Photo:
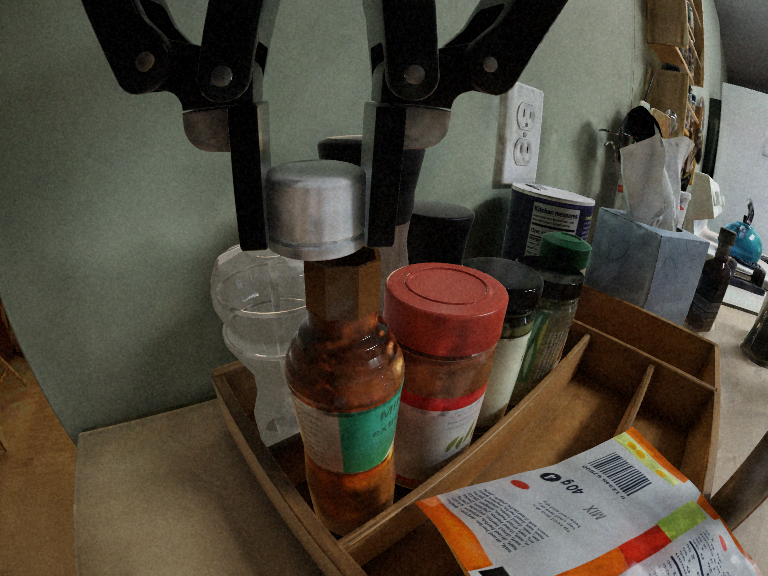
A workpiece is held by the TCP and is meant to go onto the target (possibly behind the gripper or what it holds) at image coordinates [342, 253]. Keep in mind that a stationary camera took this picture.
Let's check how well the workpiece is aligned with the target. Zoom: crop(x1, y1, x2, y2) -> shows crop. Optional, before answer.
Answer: crop(170, 100, 400, 330)
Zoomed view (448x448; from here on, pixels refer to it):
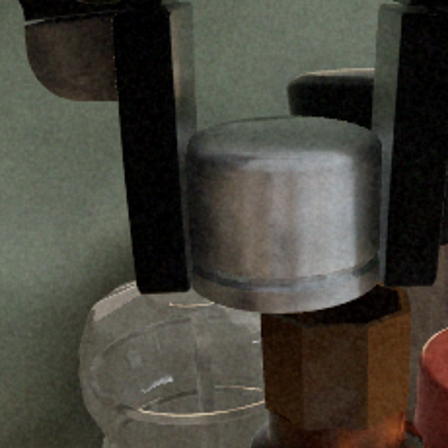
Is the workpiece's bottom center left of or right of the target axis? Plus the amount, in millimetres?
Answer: left, 7.8 mm
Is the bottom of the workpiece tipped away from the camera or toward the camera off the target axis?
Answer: away
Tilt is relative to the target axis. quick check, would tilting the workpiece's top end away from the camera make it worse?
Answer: no
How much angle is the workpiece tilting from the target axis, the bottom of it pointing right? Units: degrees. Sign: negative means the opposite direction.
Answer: -1
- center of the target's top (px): (336, 299)
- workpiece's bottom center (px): (284, 266)
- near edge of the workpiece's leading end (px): (281, 314)
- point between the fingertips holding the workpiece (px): (285, 262)
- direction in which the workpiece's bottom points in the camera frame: [-0.08, 0.84, 0.54]
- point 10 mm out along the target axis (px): (336, 237)
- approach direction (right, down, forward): [-0.04, 0.90, 0.44]
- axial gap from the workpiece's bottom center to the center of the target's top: 6.0 mm
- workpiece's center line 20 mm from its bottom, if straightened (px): (282, 132)
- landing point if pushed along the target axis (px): (285, 304)
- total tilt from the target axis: 7°
